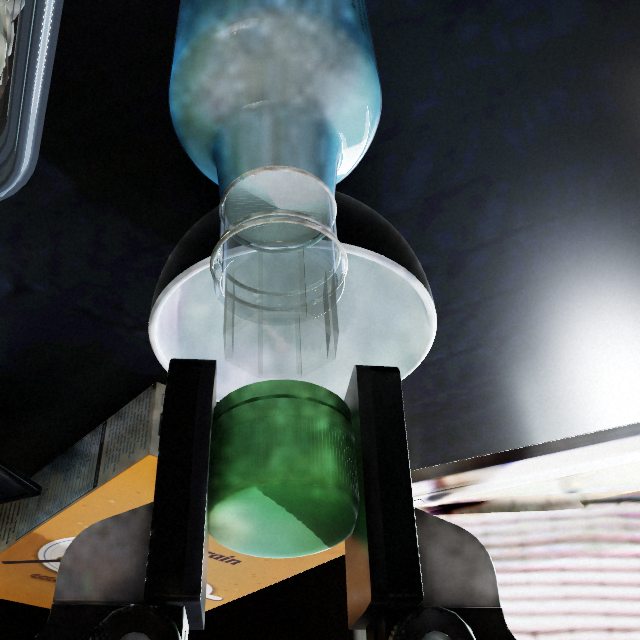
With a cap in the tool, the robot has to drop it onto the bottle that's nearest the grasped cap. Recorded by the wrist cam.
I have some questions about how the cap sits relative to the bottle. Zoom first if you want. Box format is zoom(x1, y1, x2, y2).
zoom(130, 210, 460, 540)
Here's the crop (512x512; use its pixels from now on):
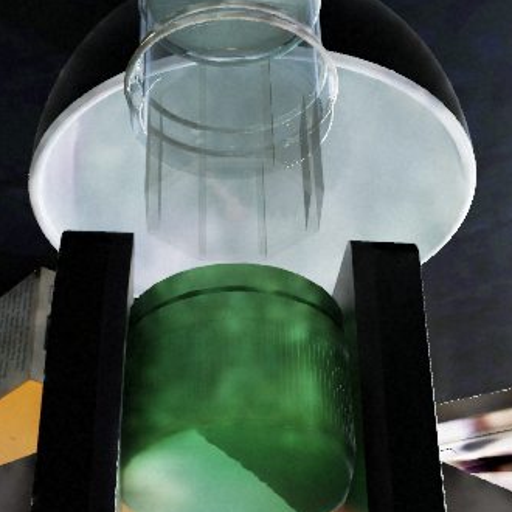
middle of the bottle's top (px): [234, 212]
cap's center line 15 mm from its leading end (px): [236, 453]
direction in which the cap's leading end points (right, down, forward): [-0.05, -0.70, 0.71]
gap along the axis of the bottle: 10 mm
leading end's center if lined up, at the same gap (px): [236, 290]
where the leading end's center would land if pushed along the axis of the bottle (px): [233, 259]

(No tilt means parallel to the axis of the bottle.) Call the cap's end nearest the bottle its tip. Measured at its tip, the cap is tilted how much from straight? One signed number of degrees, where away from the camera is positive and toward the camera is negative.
+8°

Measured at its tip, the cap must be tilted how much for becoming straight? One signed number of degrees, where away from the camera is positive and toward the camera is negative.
-8°

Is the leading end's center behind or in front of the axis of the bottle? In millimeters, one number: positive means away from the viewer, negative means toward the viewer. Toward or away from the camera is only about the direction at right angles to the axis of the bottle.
9

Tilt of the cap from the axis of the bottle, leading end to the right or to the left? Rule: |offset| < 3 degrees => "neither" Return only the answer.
neither
